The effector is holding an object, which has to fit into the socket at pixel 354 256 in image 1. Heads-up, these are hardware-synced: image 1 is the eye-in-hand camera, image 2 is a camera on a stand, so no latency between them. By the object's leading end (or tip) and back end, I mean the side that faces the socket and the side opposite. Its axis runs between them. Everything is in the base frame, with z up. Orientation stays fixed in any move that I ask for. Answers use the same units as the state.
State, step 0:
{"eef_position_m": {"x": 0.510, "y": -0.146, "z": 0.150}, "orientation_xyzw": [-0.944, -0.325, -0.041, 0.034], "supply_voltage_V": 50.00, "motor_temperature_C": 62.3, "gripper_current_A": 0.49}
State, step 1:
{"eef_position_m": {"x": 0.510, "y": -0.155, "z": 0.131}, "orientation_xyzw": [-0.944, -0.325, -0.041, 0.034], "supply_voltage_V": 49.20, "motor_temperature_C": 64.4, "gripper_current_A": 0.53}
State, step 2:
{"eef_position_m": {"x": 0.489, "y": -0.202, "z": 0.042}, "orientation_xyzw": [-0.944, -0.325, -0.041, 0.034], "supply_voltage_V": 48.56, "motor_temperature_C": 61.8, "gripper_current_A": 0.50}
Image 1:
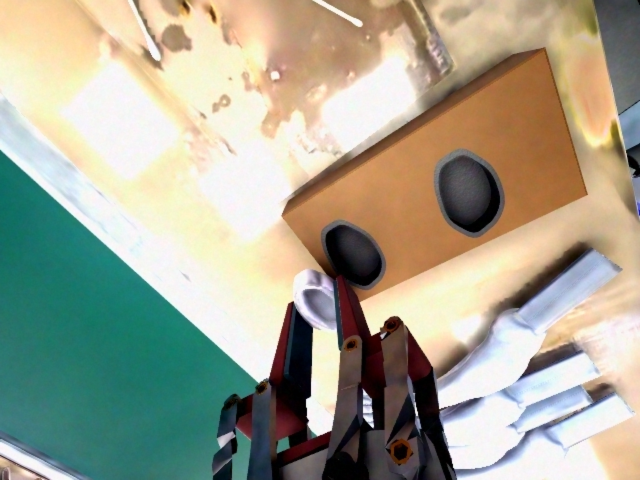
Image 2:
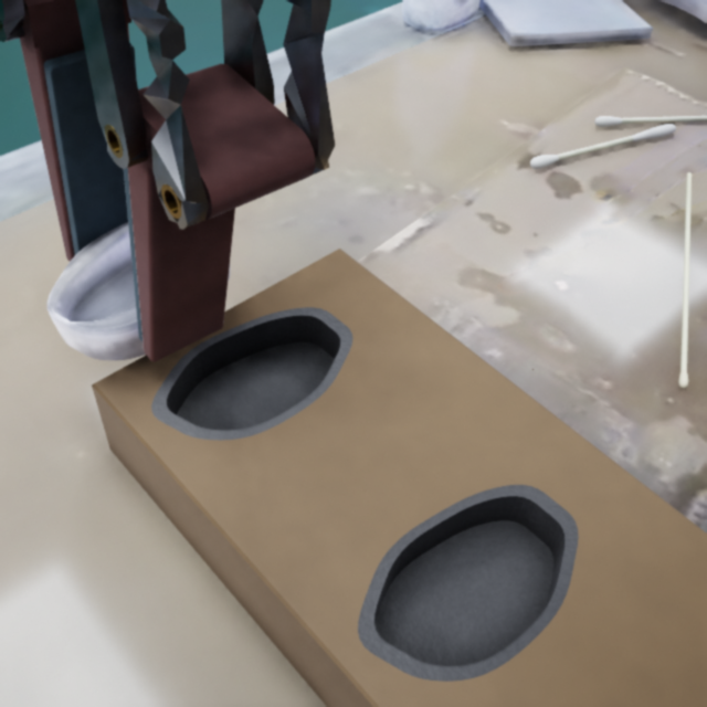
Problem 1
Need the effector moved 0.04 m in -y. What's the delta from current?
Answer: {"x": 0.000, "y": -0.040, "z": 0.000}
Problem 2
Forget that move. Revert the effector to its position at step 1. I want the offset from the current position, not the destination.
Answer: {"x": 0.021, "y": 0.047, "z": 0.089}
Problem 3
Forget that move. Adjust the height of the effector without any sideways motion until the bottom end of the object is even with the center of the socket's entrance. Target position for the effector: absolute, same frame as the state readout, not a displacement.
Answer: {"x": 0.489, "y": -0.202, "z": 0.036}
